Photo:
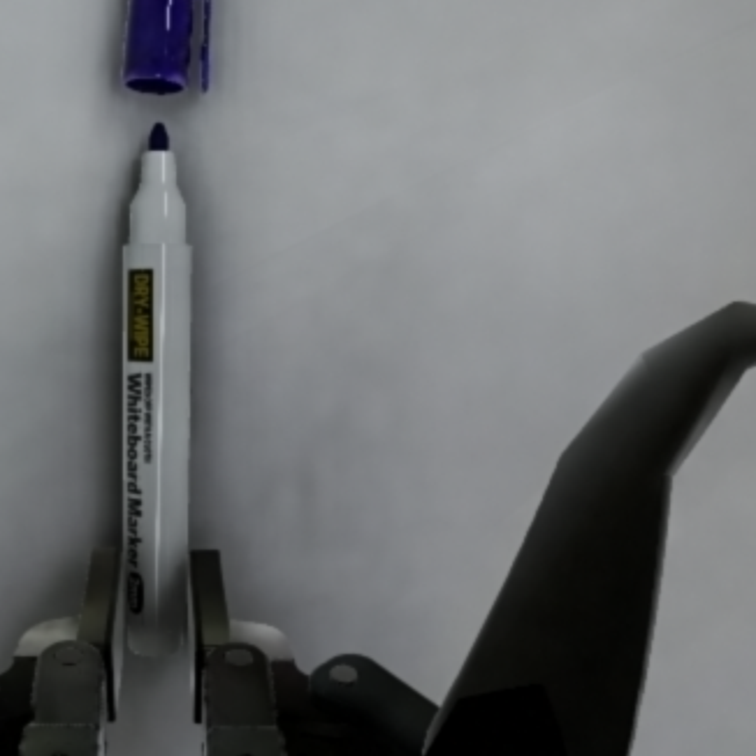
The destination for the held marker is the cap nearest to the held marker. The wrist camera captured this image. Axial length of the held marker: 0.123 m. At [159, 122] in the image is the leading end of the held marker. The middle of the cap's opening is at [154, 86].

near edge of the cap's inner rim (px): [154, 77]
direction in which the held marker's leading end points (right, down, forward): [0.01, -1.00, -0.04]
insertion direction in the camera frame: [0.07, -1.00, -0.05]

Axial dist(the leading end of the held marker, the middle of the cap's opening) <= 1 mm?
no
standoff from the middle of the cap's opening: 0.0085 m
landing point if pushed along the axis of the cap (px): [161, 86]

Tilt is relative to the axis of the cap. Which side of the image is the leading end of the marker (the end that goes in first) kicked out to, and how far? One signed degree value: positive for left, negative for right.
4°

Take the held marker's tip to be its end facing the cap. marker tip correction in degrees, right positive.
4

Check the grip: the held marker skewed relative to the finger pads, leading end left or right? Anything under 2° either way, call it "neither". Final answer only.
neither

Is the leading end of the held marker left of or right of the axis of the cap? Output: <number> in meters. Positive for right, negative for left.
0.0017

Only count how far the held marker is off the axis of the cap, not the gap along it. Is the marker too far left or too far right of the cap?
right
